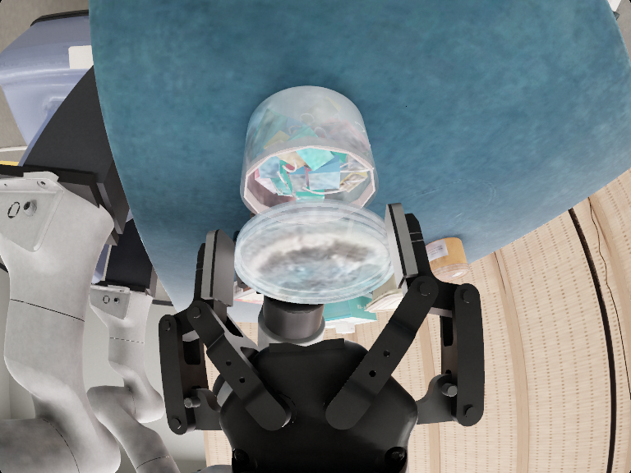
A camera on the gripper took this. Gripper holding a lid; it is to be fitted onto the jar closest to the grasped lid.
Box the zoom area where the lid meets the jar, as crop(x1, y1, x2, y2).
crop(200, 110, 420, 330)
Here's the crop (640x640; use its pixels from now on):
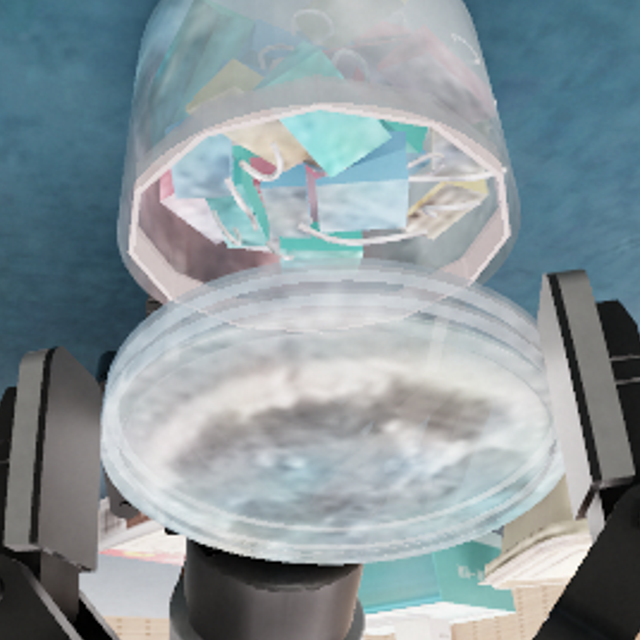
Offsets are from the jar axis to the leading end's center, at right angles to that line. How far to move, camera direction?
4.2 mm toward the camera.
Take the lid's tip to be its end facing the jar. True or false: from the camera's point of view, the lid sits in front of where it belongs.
False
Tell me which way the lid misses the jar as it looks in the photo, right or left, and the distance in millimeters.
Right, 1.2 millimeters
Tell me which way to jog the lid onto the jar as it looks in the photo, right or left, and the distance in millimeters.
Left, 1.2 millimeters
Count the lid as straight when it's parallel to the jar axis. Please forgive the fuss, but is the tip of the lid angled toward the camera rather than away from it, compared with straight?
No
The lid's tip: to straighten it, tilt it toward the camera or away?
Toward, by 12°.
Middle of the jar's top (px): [320, 241]
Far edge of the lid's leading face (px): [342, 523]
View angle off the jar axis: 55°
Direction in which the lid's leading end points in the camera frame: [-0.02, -0.80, 0.60]
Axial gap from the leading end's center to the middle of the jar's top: 45.2 mm
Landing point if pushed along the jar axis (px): [325, 251]
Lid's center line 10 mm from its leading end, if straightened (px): [340, 465]
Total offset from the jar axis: 4.4 mm
